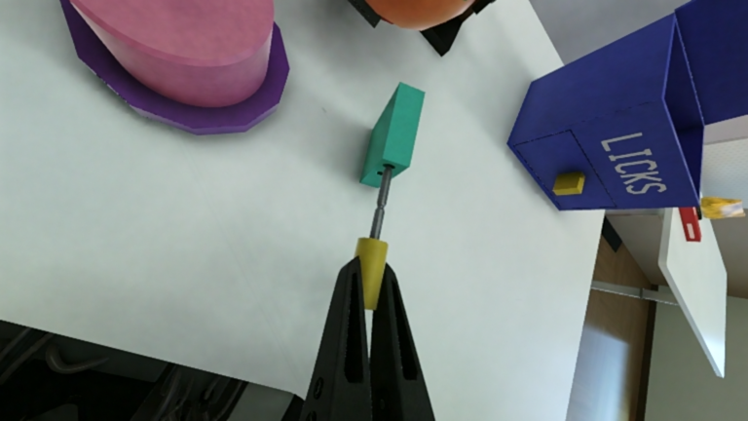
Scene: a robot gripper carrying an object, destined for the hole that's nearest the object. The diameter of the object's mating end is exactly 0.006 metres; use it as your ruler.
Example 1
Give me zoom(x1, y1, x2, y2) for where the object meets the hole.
zoom(330, 120, 430, 220)
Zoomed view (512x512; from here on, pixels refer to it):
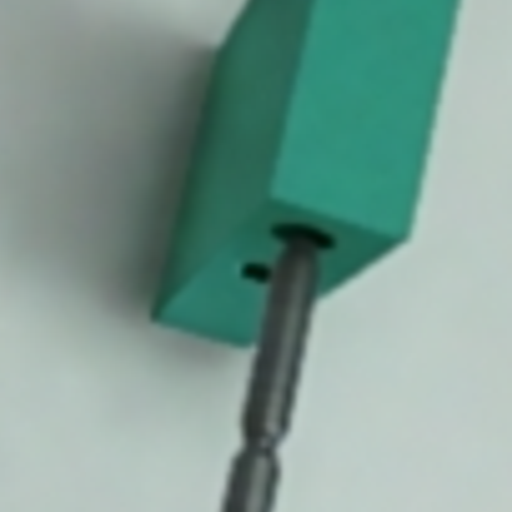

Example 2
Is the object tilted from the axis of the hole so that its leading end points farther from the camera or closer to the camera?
Farther

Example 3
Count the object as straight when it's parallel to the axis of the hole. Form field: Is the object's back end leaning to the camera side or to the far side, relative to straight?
The back end leans 7.0° to the camera side.

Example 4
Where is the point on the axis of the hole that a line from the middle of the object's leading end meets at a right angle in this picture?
(301, 244)

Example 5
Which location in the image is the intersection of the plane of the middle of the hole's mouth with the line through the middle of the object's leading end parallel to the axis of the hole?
(304, 235)

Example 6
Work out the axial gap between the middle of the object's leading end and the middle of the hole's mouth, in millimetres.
1 mm

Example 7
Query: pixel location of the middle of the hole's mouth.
(303, 237)

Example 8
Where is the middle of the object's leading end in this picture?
(302, 242)

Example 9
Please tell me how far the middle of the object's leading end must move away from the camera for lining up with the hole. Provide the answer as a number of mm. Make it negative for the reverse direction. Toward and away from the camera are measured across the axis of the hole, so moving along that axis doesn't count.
1

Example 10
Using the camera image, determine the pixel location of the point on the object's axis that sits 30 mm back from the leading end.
(254, 470)

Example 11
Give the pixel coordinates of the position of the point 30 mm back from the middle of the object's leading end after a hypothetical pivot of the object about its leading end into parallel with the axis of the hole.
(249, 476)

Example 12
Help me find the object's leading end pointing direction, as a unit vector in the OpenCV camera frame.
[0.20, -0.94, 0.28]
